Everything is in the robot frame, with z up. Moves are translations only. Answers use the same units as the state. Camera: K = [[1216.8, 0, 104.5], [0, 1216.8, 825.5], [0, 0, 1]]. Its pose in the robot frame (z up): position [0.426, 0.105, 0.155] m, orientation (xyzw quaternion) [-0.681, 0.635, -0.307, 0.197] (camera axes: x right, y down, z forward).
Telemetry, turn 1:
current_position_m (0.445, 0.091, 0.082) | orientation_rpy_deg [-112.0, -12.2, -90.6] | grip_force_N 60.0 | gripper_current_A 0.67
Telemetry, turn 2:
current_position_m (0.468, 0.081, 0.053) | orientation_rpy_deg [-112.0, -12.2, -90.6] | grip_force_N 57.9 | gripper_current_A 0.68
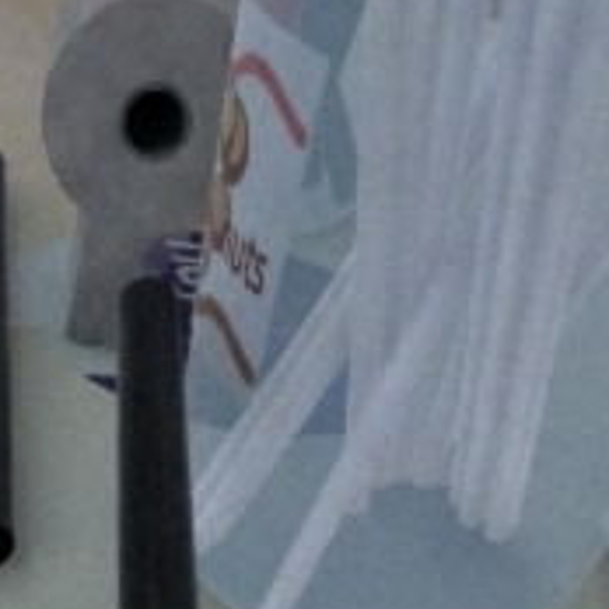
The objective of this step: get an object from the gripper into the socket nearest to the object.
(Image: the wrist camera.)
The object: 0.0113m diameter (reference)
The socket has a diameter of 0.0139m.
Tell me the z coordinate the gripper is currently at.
0.053
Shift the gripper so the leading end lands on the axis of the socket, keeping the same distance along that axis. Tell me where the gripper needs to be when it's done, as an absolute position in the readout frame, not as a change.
(0.468, 0.078, 0.054)
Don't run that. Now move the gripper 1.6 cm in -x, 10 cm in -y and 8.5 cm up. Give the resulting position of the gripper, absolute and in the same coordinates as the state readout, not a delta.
(0.452, -0.019, 0.138)
